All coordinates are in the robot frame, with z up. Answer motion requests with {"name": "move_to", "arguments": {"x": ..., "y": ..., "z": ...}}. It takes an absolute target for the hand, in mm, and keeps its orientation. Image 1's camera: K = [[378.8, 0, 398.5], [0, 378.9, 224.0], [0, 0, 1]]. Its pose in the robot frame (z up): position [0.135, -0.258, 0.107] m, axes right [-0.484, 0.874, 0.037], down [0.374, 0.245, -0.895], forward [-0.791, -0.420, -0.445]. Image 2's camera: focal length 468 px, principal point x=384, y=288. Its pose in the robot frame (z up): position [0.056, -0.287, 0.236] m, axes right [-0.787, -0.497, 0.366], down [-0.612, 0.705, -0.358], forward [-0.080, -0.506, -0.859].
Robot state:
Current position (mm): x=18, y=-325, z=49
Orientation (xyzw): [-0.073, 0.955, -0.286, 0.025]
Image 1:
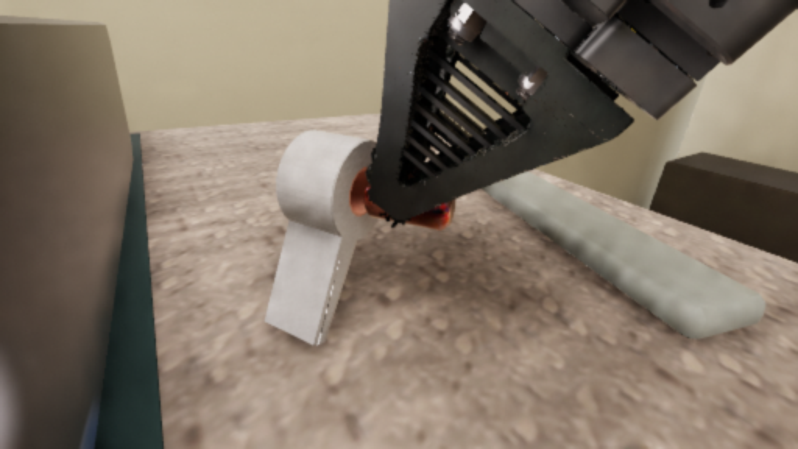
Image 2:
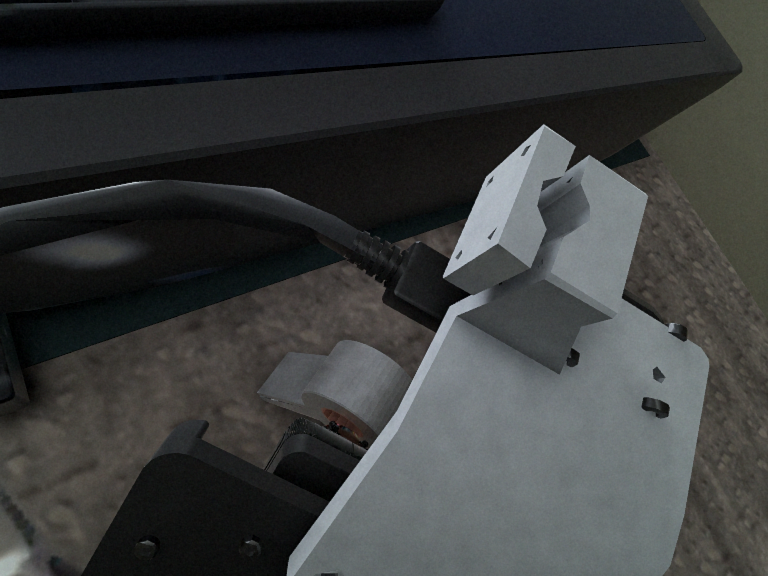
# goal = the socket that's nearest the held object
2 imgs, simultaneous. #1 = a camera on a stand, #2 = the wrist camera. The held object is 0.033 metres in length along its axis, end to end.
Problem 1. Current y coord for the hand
-325 mm

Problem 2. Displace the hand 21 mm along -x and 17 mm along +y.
{"name": "move_to", "arguments": {"x": -3, "y": -308, "z": 49}}

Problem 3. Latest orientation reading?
[-0.073, 0.955, -0.286, 0.025]
